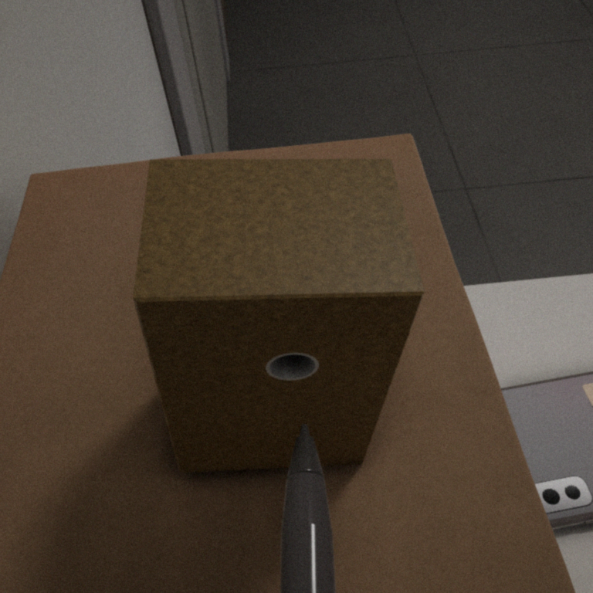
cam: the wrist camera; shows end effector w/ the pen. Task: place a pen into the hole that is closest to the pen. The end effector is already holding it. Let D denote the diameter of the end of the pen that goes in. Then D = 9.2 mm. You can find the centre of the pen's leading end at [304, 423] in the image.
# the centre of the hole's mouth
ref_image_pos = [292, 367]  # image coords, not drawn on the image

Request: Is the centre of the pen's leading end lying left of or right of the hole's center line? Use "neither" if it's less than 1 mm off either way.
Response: right

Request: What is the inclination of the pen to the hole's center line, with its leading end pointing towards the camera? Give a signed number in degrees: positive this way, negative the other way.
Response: -5

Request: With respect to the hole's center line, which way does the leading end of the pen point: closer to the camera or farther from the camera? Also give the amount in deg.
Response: 5 deg farther

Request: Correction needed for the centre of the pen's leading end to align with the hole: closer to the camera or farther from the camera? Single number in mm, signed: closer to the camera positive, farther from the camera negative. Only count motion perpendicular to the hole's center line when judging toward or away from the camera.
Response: -4

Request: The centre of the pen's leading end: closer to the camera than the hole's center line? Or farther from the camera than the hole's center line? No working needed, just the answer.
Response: closer

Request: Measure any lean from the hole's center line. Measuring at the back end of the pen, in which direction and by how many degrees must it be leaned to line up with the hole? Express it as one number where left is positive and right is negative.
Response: -3°

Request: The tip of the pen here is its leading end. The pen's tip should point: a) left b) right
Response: a
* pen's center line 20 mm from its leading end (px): [306, 522]
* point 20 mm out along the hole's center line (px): [298, 451]
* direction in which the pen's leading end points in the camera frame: [-0.01, -0.74, 0.67]
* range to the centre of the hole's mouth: 13.5 cm
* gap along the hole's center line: 16 mm
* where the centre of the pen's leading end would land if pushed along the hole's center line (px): [298, 356]
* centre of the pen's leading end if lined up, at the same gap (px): [297, 433]
